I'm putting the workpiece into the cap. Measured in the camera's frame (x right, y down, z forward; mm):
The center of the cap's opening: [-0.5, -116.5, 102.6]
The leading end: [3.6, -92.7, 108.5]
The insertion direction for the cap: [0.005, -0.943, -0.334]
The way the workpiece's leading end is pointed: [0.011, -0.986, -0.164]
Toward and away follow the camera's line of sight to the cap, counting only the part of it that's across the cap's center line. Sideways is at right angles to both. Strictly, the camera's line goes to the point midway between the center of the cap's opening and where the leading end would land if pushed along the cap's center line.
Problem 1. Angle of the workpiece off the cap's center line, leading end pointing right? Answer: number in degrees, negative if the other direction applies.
0.3
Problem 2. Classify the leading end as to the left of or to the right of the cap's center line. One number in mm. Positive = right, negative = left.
4
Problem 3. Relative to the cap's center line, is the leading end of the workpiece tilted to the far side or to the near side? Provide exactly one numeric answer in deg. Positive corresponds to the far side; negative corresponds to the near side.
10.0
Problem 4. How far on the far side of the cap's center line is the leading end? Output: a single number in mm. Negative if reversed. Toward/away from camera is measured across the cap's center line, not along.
-2
